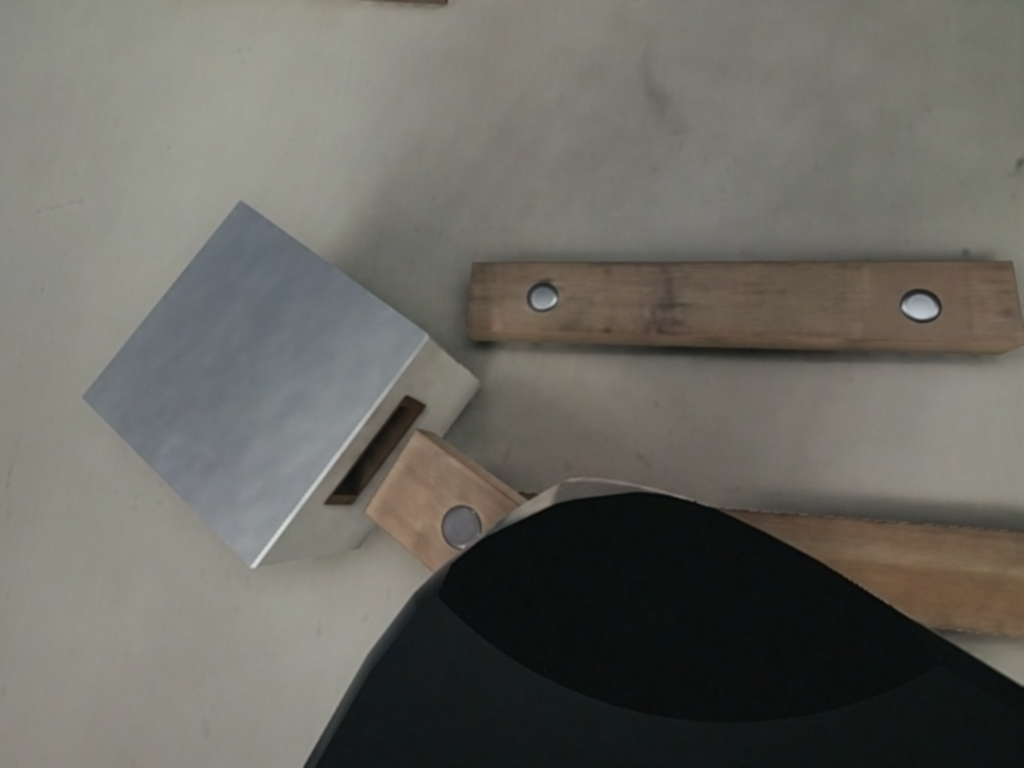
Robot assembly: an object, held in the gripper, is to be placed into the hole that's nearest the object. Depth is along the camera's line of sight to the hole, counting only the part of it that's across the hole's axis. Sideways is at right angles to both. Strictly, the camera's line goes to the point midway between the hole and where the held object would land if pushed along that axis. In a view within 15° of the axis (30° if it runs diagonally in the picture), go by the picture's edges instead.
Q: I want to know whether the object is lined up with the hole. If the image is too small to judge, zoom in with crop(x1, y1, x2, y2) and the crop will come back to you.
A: crop(290, 370, 520, 600)
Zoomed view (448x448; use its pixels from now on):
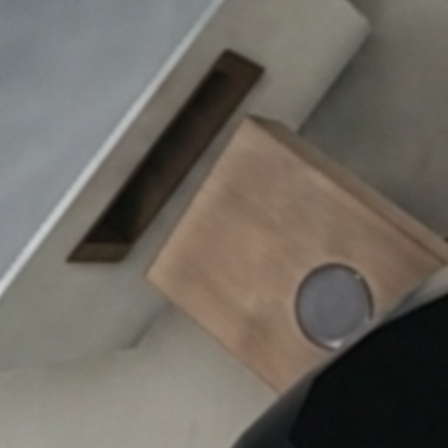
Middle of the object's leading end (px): [211, 195]
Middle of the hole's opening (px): [171, 160]
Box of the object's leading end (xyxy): [139, 111, 279, 277]
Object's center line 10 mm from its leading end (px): [290, 257]
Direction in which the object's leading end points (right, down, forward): [-0.79, -0.50, 0.35]

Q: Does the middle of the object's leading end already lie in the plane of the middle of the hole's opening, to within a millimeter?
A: No
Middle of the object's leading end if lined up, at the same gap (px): [212, 194]
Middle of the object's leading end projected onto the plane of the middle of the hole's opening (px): [170, 161]

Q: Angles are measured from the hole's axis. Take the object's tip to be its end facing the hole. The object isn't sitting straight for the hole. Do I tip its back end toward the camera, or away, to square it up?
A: Away

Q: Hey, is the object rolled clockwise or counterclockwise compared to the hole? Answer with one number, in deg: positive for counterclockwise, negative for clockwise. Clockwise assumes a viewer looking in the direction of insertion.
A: 5

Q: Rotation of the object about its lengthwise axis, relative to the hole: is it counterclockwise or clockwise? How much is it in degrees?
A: 5° counterclockwise
